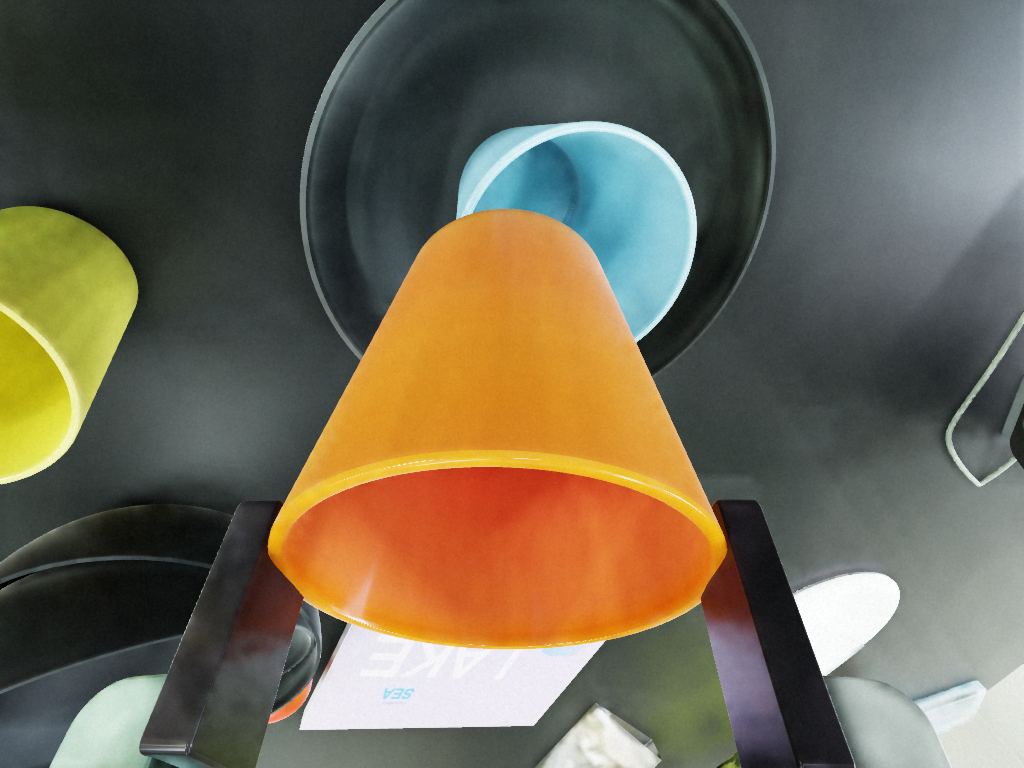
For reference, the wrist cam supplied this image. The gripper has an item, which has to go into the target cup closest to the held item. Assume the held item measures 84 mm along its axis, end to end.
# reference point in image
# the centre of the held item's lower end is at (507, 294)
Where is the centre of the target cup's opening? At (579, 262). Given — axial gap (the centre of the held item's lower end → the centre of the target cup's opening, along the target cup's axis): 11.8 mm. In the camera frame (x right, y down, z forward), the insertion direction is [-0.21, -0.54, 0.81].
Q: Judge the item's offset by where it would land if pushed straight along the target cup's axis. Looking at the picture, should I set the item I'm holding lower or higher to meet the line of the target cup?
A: higher

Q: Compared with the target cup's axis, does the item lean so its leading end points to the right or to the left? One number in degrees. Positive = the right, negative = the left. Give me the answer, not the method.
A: 12

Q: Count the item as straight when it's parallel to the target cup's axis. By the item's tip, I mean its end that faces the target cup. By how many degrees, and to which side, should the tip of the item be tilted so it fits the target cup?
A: 12° to the left

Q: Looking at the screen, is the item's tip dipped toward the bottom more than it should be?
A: No

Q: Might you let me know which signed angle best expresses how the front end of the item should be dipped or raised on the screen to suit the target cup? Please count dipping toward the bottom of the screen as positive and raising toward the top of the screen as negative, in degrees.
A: +13°
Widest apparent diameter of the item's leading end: 193 px
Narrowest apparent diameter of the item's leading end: 155 px
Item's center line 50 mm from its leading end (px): (503, 432)
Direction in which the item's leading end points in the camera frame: [0.01, -0.73, 0.68]
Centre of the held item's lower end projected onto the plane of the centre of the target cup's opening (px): (499, 278)
